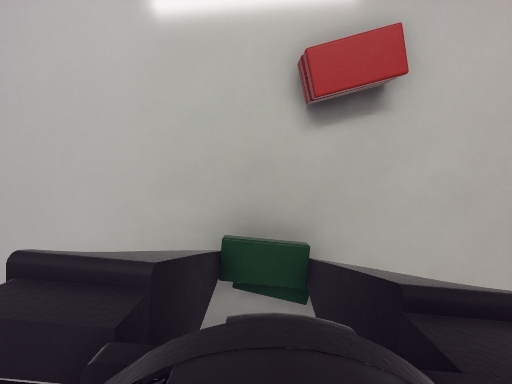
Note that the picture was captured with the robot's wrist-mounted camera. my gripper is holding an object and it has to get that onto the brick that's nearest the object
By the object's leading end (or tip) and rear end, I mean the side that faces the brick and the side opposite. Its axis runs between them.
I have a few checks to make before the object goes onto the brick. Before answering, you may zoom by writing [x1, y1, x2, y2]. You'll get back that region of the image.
[140, 140, 350, 350]
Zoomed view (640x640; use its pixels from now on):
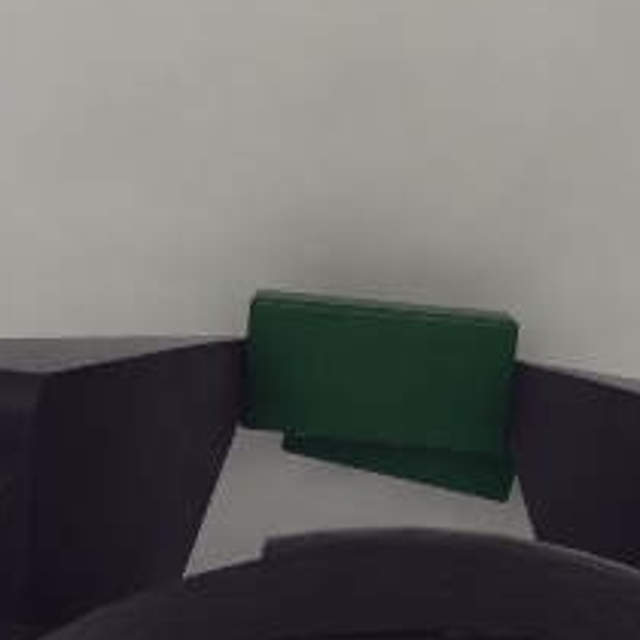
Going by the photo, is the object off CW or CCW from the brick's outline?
It's off 9° CCW.
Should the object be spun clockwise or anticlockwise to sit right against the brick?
clockwise
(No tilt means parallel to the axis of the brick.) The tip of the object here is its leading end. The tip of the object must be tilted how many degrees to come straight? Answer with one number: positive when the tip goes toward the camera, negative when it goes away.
+6°
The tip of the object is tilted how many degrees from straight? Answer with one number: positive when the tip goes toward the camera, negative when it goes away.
-6°
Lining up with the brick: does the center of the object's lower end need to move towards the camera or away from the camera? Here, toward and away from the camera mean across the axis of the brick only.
Away
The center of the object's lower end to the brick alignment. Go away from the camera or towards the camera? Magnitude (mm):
Away, 16 mm
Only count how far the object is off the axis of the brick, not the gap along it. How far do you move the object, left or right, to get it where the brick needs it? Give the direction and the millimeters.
5 mm right
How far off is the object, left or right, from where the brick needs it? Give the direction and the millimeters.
5 mm left
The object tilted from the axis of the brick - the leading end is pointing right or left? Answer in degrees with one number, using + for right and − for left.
-1
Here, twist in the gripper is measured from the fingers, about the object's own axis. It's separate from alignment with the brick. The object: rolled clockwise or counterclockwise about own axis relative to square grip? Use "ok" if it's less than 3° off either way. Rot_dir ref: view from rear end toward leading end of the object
ok
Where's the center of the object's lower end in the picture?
(377, 362)
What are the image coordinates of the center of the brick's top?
(408, 426)
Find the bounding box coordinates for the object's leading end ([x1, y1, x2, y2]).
[244, 287, 512, 437]
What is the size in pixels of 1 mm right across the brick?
5.7
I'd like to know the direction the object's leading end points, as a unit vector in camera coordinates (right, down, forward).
[0.02, -0.07, 1.00]
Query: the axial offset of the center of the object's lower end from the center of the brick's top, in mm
7 mm
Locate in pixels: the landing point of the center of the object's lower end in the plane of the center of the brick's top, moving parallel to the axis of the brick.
(377, 344)
